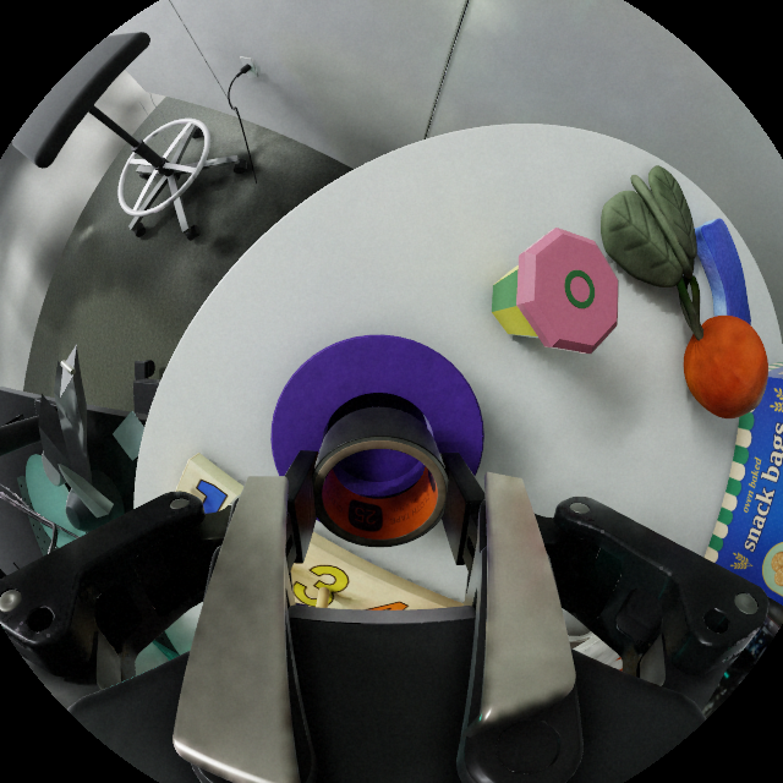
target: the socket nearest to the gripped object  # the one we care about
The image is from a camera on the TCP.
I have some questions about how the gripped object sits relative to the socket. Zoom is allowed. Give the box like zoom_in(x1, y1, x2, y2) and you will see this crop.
zoom_in(260, 320, 480, 540)
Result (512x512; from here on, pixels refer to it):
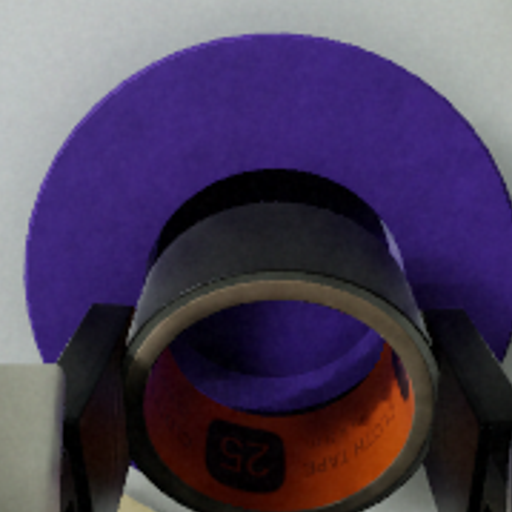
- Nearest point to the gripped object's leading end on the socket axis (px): (275, 314)
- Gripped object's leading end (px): (276, 327)
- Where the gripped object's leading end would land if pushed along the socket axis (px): (275, 308)
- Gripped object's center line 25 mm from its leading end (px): (276, 415)
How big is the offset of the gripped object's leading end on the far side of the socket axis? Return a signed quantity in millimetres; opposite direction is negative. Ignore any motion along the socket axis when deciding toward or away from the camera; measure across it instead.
2.4
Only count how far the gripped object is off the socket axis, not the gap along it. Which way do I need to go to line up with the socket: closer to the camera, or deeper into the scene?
Closer to the camera.
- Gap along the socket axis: 9.9 mm
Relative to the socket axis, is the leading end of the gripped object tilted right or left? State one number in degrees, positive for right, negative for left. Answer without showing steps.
2
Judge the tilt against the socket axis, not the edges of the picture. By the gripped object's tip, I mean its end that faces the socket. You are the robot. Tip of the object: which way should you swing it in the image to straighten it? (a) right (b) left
b
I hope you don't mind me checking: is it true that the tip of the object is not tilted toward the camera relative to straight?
No
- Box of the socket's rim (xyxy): [143, 169, 404, 410]
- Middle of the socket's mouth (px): (274, 296)
